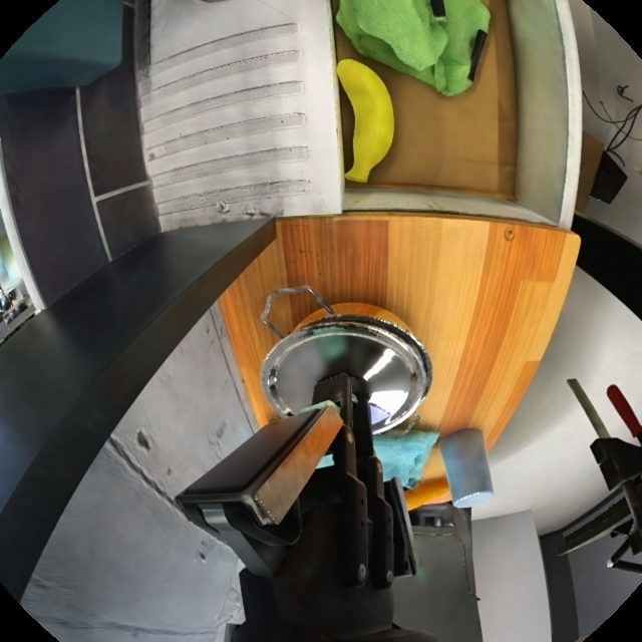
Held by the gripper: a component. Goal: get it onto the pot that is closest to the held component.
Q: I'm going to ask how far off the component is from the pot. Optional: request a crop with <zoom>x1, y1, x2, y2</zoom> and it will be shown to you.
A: <zoom>190, 230, 520, 560</zoom>
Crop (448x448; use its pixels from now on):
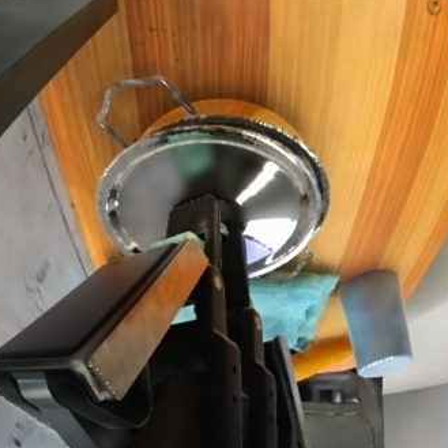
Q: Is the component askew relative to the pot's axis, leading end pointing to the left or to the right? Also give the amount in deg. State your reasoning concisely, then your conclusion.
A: Leading end at [207, 216]
10 mm back along its center line: [207, 233]
If it were straight, that would be at [206, 233]
The difference has a component of 0.5 px to the right
At about 2.37 px/mm, that's 0.5 / 2.37 = 0.2 mm
Its tail end leans asin(0.2 / 10) = 1° that way, so its leading end points to the left
Answer: Left, 1°
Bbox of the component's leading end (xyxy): [112, 137, 304, 270]
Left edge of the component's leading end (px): [113, 210]
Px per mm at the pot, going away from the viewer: 1.5
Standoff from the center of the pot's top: 3.6 mm
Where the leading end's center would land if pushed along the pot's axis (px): [208, 210]
